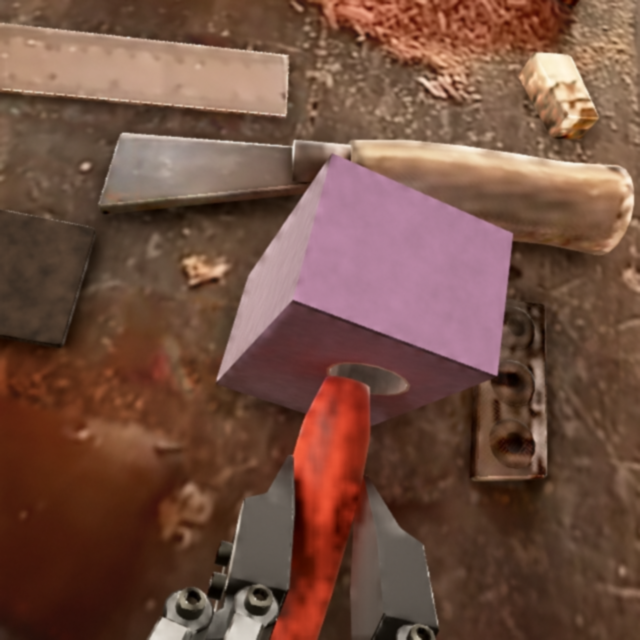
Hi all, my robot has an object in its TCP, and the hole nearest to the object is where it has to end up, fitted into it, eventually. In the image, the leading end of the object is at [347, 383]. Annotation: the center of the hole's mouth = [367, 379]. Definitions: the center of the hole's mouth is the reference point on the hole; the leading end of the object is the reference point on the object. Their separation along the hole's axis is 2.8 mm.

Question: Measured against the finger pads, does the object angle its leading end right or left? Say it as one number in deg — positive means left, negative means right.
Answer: 0

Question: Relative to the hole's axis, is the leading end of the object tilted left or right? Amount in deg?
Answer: 1 deg right

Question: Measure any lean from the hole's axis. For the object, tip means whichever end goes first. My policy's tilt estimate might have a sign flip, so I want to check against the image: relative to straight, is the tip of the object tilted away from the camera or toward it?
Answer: The tip is tilted toward the camera.

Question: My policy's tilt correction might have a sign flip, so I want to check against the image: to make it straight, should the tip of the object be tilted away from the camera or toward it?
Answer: The tip should be tilted away from the camera.

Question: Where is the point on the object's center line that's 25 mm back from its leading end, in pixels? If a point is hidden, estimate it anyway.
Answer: [328, 463]

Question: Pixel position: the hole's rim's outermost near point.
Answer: [371, 365]

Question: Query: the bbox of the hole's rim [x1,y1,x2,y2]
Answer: [329, 363, 406, 394]

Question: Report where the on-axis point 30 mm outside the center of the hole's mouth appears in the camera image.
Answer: [348, 474]

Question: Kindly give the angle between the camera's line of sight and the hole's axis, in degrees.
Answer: 70

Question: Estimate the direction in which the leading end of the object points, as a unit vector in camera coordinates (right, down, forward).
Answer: [0.24, -0.92, 0.30]

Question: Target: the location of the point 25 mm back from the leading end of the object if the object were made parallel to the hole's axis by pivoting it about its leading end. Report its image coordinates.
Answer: [330, 462]

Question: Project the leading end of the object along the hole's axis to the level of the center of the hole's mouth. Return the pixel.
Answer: [349, 374]
